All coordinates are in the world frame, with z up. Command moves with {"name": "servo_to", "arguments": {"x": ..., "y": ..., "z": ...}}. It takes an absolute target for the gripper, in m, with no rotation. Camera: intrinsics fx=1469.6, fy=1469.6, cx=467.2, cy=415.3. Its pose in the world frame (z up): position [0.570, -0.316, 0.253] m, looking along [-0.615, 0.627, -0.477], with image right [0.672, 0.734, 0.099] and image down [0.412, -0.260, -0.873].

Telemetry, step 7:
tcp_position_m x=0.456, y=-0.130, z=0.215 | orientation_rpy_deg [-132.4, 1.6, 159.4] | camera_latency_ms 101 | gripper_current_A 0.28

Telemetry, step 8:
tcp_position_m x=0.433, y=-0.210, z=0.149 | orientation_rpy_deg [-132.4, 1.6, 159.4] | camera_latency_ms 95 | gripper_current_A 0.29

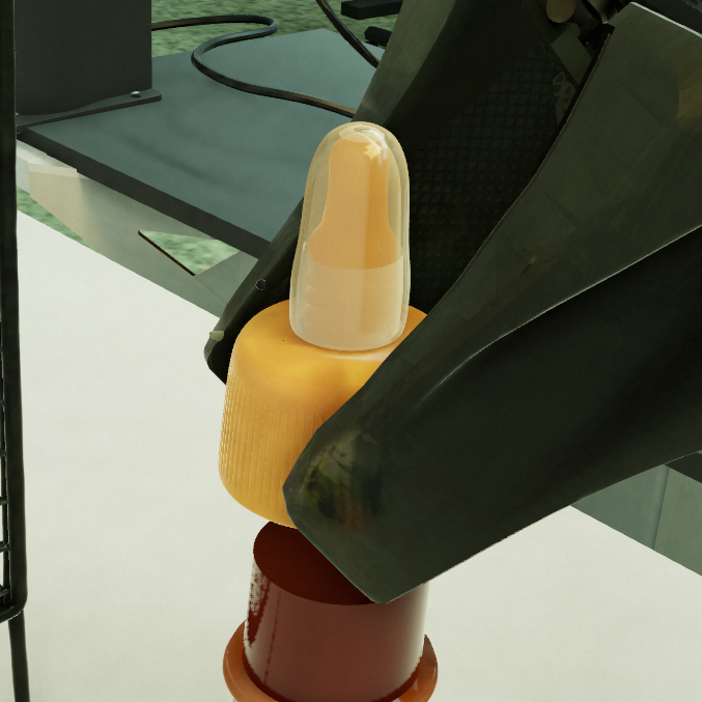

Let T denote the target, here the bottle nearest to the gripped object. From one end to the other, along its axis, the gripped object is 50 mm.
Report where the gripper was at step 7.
x=0.456, y=-0.130, z=0.215

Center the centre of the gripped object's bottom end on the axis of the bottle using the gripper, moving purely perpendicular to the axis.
{"name": "servo_to", "arguments": {"x": 0.441, "y": -0.214, "z": 0.149}}

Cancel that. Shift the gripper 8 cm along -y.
{"name": "servo_to", "arguments": {"x": 0.433, "y": -0.290, "z": 0.149}}
